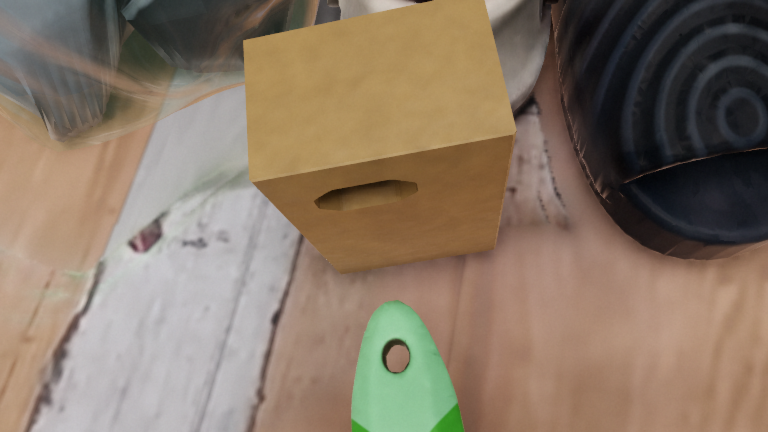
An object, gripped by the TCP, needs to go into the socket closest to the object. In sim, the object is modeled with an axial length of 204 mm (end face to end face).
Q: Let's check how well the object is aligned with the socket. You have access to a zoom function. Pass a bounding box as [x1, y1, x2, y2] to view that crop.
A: [190, 102, 520, 432]
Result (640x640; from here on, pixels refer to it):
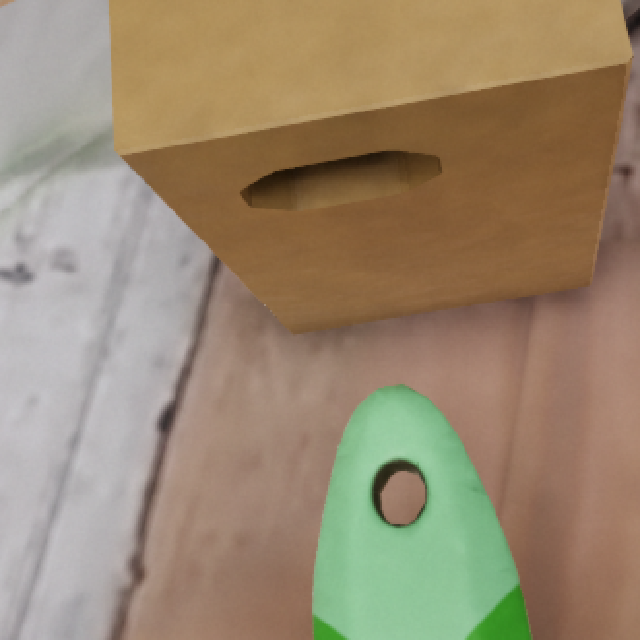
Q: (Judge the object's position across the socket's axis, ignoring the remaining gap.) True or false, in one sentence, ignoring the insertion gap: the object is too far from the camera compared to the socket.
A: True, it is too far from the camera.
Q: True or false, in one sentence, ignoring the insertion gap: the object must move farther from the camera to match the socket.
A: False, it must not move farther from the camera.
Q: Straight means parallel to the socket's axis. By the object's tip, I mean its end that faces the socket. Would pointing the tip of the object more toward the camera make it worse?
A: No
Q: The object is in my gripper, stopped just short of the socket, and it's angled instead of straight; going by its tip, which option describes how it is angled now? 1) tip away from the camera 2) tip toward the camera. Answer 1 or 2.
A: 1
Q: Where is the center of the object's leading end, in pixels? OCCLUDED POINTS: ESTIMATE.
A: [390, 389]
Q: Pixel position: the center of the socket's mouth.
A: [342, 182]
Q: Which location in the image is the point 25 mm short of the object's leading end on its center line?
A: [413, 573]
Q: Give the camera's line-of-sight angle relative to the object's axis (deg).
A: 70 deg
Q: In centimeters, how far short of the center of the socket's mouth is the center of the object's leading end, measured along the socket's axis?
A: 3.07 cm
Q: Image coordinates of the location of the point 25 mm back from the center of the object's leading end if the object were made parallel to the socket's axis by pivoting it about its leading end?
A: [416, 576]
